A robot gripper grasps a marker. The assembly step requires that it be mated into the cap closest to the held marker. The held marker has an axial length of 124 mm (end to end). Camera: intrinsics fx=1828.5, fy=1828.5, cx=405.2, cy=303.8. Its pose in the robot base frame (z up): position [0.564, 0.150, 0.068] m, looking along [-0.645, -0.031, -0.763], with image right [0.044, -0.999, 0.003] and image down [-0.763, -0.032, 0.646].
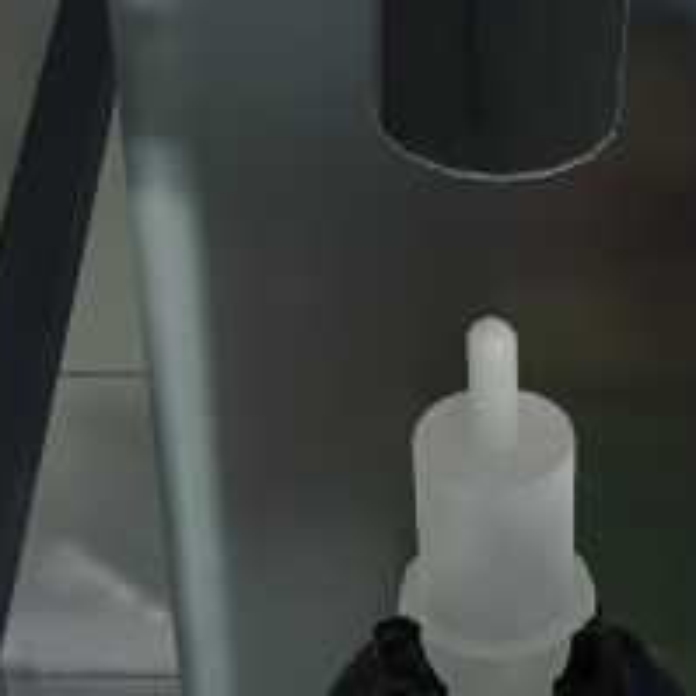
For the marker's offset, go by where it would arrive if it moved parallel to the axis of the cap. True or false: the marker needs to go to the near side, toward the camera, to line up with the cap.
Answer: False

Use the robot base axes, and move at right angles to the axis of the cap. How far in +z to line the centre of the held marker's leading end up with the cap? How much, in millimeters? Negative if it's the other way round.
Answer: -2.8

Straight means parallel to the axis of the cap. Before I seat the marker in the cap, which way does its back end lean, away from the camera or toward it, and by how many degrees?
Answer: Toward the camera, by 5 degrees.

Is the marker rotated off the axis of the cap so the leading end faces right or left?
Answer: left

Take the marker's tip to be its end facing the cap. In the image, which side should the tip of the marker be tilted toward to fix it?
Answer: Right

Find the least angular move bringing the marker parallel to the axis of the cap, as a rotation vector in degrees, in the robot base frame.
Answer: [0, -5, -3]

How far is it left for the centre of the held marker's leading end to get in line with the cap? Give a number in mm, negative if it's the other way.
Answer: 0.2

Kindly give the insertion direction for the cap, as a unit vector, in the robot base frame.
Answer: [1.00, 0.04, 0.01]

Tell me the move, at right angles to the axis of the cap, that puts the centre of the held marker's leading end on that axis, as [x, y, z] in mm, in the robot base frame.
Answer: [0.0, 0.1, -2.8]
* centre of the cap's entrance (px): (495, 111)
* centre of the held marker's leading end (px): (490, 321)
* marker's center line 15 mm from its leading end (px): (497, 571)
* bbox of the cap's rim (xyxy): [392, 55, 599, 173]
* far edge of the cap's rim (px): (498, 54)
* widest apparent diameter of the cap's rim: 208 px
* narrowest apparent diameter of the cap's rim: 118 px
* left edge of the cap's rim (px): (391, 107)
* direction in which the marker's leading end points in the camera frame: [-0.05, -0.82, -0.57]
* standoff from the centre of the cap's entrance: 9.3 mm
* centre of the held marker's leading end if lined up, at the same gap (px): (487, 281)
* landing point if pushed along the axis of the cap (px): (499, 150)
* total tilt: 6 degrees
